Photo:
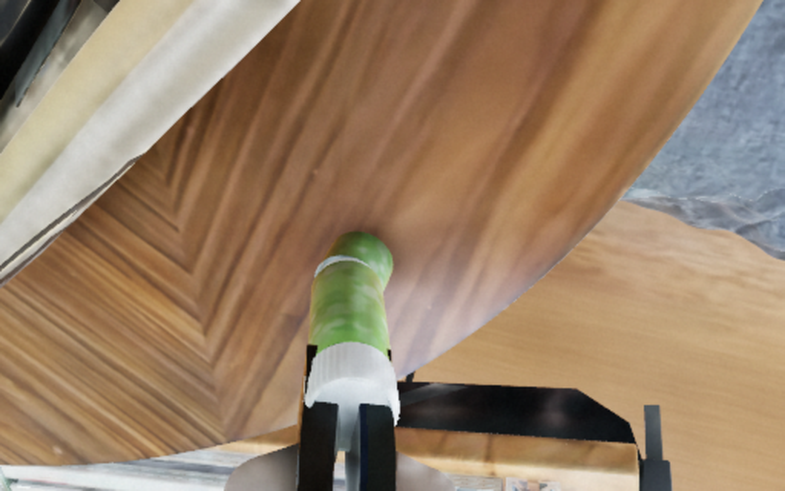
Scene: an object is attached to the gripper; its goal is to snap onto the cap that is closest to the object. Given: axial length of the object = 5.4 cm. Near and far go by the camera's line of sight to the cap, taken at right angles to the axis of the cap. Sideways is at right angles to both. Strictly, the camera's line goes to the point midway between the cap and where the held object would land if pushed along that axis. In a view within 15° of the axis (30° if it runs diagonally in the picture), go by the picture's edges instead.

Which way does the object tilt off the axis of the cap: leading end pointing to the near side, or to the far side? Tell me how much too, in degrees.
13° to the far side
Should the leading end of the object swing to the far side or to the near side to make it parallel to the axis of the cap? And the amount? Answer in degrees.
13° to the near side
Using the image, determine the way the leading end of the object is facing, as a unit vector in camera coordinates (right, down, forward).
[-0.06, -0.42, 0.90]
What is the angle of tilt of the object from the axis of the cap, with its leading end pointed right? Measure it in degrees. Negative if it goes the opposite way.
-13
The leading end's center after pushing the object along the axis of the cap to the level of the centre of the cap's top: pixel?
(350, 276)
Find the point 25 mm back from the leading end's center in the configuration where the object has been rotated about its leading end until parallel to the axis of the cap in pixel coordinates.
(315, 343)
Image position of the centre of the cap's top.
(352, 275)
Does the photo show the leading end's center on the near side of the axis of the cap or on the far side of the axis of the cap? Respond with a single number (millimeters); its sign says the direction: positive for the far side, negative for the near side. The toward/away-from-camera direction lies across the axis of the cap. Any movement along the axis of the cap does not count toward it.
0.7
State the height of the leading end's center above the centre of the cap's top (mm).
3.6
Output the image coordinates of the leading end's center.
(346, 284)
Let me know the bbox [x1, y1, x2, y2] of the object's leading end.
[315, 256, 377, 311]
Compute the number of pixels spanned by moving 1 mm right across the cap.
3.8
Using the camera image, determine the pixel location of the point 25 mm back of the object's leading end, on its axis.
(347, 335)
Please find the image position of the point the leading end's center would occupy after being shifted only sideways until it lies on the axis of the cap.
(348, 282)
